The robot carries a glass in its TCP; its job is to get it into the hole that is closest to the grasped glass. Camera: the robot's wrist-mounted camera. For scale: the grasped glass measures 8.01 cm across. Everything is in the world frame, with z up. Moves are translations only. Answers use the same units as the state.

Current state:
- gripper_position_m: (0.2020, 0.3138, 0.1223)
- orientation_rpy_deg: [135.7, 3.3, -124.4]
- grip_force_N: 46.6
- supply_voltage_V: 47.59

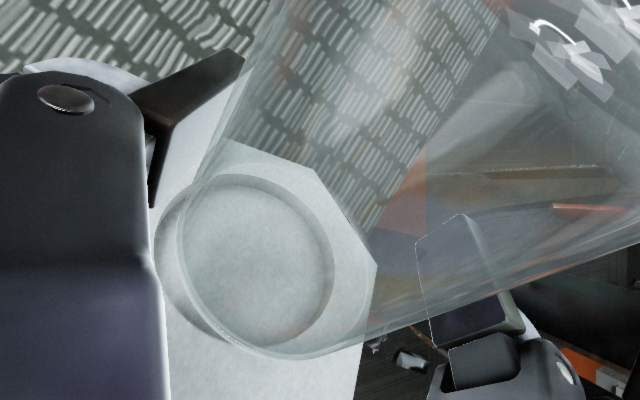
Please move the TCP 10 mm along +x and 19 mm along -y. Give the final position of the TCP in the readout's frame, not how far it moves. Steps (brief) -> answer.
Now at (0.2020, 0.3138, 0.1223)
Move by (0.0100, -0.0190, 0.0000)
x: 0.2020 + 0.0100 = 0.2120
y: 0.3138 - 0.0190 = 0.2948
z: 0.1223 + 0.0000 = 0.1223
Final answer: (0.2120, 0.2948, 0.1223)

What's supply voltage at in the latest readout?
47.59 V
